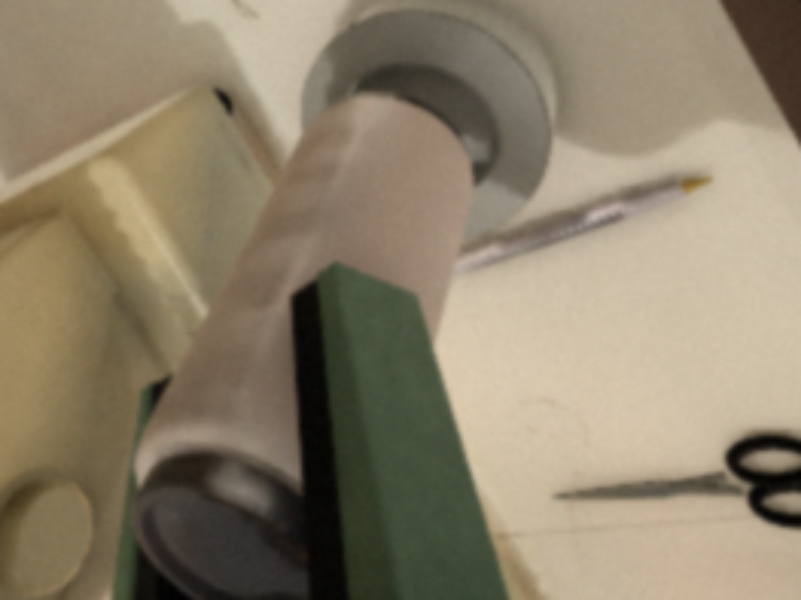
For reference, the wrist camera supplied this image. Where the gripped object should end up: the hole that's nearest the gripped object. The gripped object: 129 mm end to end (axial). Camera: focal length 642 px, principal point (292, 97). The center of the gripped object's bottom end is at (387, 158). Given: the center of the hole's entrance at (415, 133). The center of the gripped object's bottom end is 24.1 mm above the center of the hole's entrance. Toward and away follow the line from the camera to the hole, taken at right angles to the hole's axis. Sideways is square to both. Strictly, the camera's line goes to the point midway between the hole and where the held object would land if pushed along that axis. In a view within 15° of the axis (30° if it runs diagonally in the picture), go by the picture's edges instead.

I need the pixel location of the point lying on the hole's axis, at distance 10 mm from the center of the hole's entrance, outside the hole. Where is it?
(409, 145)
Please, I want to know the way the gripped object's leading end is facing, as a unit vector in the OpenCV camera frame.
[0.32, -0.41, 0.85]
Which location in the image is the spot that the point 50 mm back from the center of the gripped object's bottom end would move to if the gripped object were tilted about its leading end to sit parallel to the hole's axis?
(336, 242)
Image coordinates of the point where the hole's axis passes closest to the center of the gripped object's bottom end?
(399, 163)
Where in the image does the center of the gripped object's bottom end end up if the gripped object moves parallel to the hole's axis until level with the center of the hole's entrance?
(404, 129)
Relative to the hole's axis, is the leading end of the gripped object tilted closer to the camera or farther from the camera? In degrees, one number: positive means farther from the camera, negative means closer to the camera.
-1
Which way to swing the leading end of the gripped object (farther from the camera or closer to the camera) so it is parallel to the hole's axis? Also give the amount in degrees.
Farther, 1 degree
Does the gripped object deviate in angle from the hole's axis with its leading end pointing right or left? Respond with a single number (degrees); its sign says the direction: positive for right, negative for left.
-5
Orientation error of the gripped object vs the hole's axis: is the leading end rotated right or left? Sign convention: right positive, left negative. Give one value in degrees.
-5
